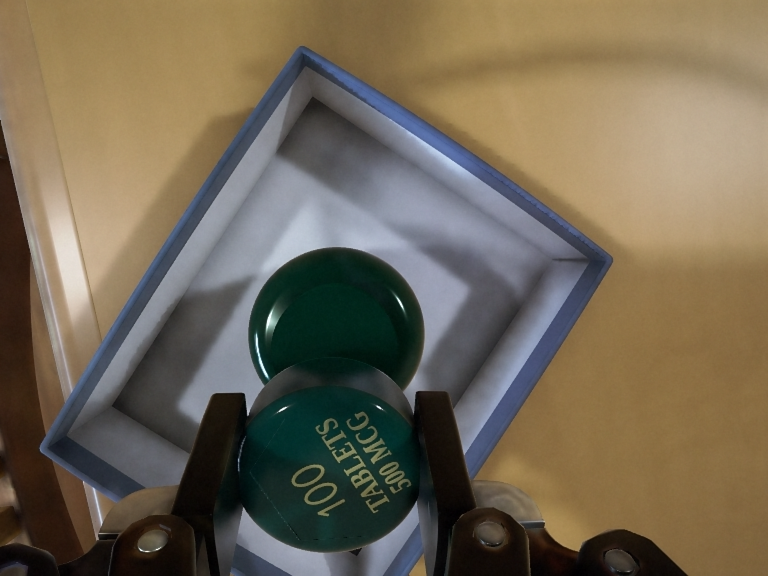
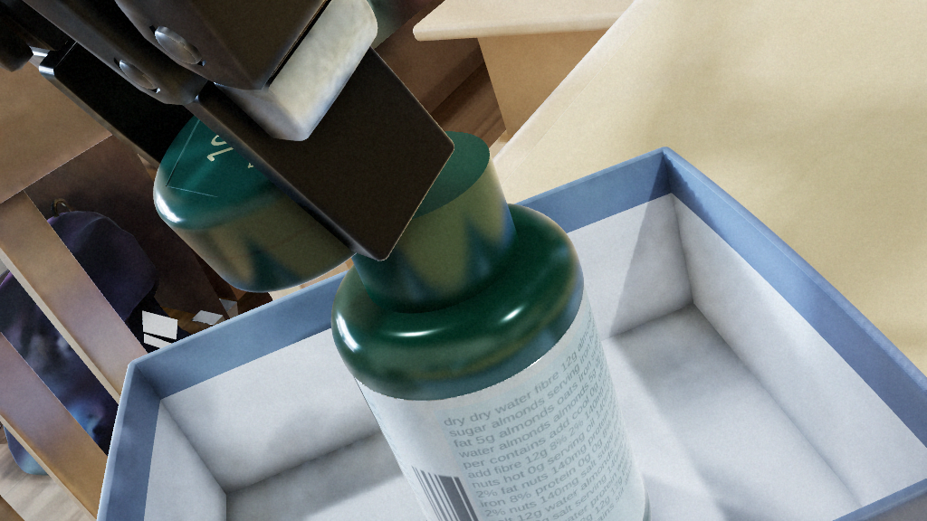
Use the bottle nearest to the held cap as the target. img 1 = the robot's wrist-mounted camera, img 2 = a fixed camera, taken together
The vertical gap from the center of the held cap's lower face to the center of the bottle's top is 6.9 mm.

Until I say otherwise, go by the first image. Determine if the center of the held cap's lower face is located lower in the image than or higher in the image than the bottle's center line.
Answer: Lower

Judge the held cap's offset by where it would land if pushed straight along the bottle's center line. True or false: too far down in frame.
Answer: True

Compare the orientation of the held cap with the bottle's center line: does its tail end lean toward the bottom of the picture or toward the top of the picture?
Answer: Down

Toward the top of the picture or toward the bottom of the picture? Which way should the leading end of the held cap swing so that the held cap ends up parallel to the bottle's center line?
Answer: Down
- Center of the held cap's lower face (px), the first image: [331, 433]
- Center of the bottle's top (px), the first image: [334, 350]
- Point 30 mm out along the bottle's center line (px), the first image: [330, 374]
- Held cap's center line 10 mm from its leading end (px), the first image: [330, 457]
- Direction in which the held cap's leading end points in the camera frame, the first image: [-0.05, -0.28, 0.96]
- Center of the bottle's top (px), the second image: [407, 176]
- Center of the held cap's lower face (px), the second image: [316, 201]
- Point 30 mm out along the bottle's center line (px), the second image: [346, 22]
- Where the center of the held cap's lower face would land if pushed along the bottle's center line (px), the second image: [331, 234]
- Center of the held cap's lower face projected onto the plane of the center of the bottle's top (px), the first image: [332, 425]

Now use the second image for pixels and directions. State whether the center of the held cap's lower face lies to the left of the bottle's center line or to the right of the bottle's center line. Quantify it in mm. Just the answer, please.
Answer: Left, 16.3 mm

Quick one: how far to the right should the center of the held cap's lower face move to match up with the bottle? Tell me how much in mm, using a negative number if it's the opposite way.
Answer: 16.3
